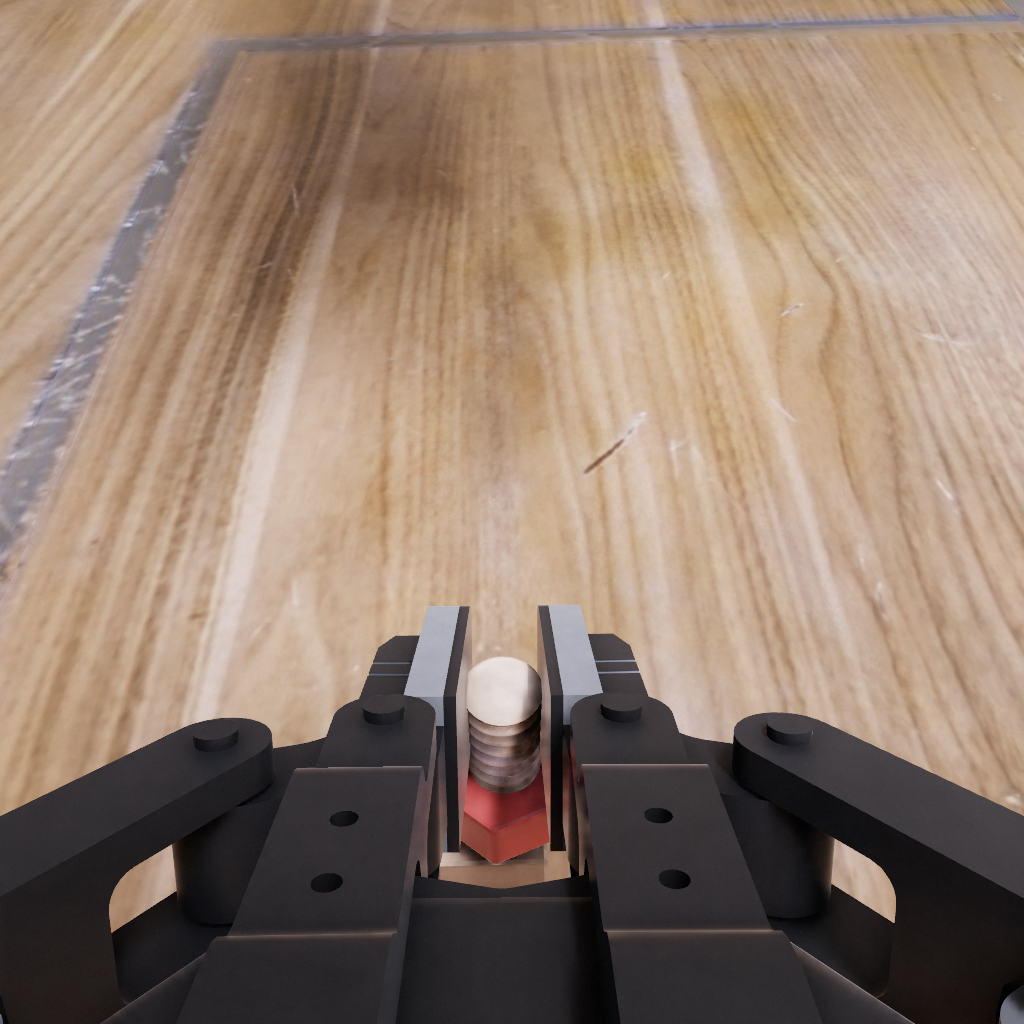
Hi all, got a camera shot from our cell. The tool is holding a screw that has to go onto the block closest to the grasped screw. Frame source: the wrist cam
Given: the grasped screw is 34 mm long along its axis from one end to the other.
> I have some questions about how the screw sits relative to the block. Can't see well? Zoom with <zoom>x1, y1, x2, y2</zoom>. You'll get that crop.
<zoom>230, 504, 750, 1024</zoom>
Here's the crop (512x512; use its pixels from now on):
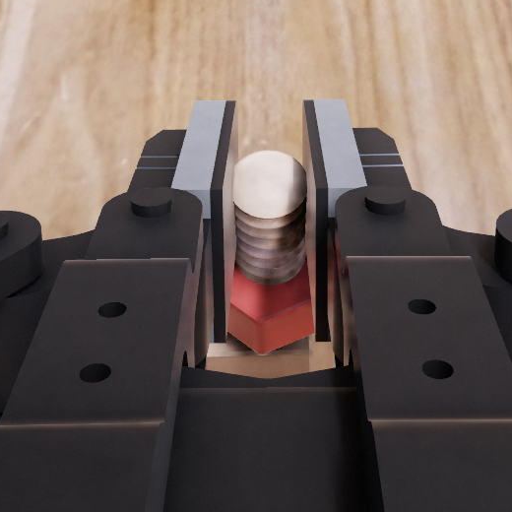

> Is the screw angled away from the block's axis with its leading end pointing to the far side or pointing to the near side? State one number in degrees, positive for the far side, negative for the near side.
1

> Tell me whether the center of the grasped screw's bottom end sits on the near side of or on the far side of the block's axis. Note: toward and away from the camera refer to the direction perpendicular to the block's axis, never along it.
near side

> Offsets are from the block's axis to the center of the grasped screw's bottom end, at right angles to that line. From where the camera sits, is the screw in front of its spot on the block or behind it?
in front
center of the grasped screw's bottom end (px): (270, 287)
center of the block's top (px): (228, 276)
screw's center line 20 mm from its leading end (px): (269, 227)
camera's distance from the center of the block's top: 18.3 cm
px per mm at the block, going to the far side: 4.9
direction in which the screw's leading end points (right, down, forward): [0.00, 0.69, 0.72]
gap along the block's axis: 4 mm
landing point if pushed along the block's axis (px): (270, 298)
